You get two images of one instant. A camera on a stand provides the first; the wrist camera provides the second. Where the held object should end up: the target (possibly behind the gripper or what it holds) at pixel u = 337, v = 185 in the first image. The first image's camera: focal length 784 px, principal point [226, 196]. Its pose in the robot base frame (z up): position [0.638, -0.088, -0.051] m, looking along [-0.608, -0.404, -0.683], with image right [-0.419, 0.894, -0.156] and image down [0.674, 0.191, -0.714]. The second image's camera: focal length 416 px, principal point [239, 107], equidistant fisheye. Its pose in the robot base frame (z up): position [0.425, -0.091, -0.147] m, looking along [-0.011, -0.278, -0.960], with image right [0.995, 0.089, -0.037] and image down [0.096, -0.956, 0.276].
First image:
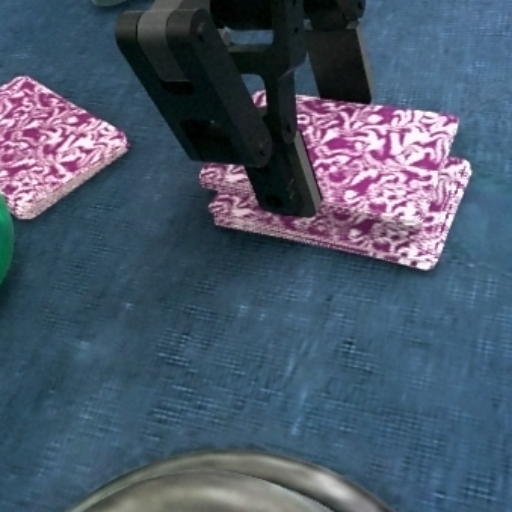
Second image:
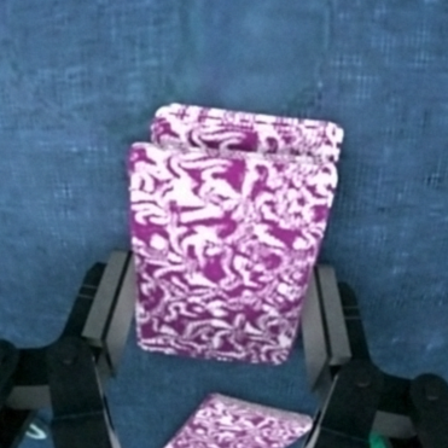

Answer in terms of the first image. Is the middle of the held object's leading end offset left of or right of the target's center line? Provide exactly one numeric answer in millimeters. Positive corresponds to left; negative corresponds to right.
2.1

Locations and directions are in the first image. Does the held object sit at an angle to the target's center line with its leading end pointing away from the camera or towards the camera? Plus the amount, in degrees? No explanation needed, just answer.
0 degrees

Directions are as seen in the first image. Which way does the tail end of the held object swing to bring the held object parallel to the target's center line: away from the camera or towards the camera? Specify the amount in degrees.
0 degrees

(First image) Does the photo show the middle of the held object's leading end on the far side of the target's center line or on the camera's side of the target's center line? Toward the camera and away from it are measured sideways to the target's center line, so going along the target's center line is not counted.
far side

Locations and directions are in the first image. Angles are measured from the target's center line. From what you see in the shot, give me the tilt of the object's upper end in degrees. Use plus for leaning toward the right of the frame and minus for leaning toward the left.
-2°

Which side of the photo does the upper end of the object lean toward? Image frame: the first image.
The left.
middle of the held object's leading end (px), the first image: [329, 156]
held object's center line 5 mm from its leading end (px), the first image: [327, 146]
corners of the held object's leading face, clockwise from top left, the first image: [256, 98], [459, 123], [421, 228], [199, 188]
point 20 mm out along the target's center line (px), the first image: [334, 147]
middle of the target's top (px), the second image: [236, 242]
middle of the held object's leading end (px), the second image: [221, 269]
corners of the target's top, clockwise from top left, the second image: [157, 111], [340, 128], [296, 334], [157, 320]
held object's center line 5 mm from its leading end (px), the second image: [220, 279]
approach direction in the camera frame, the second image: [0.04, -0.28, 0.96]
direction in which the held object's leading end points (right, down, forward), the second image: [0.03, -0.31, 0.95]
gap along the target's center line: 11.2 mm
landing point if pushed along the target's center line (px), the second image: [223, 250]
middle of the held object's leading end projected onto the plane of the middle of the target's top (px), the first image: [331, 176]
